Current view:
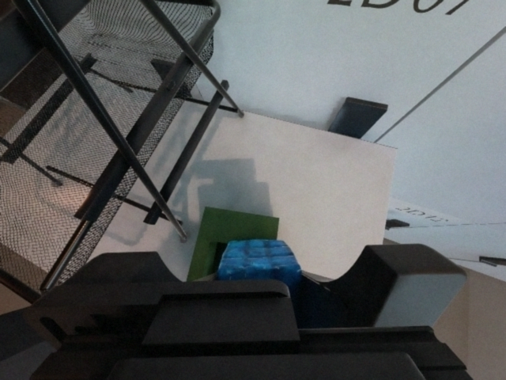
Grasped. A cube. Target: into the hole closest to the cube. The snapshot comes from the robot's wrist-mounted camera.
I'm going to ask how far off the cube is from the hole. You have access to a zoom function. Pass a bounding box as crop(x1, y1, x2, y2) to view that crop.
crop(130, 130, 350, 350)
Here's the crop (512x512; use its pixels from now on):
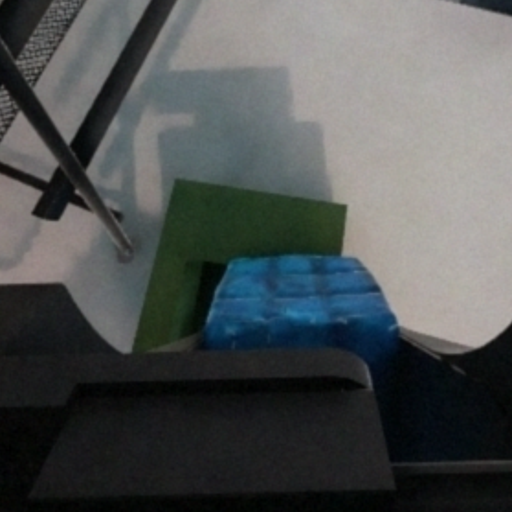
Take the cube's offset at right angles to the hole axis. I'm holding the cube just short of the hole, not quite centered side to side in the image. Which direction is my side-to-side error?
Rightward.
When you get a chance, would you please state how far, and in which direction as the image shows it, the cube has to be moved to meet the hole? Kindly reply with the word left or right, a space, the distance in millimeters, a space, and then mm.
left 31.3 mm
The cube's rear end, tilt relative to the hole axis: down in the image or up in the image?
down
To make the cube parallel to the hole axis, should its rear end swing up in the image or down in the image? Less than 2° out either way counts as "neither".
up
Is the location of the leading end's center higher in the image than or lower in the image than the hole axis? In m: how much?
0.0102 m higher
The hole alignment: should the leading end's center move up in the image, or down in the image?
down
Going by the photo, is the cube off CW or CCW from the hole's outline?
It's off 10° CCW.
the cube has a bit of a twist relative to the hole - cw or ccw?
ccw
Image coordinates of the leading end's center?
(296,318)
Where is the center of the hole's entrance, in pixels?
(235,335)
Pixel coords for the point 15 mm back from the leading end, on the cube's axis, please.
(297,335)
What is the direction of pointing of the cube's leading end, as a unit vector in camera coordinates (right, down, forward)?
[0.00, 0.03, 1.00]
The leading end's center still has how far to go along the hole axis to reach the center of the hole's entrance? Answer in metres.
Can't tell exactly at this size: roughly 0.0000 to 0.0200 m. A closer look would help.
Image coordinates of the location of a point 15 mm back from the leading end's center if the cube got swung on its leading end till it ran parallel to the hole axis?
(294,325)
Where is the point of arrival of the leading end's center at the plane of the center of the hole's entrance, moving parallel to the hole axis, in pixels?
(298,314)
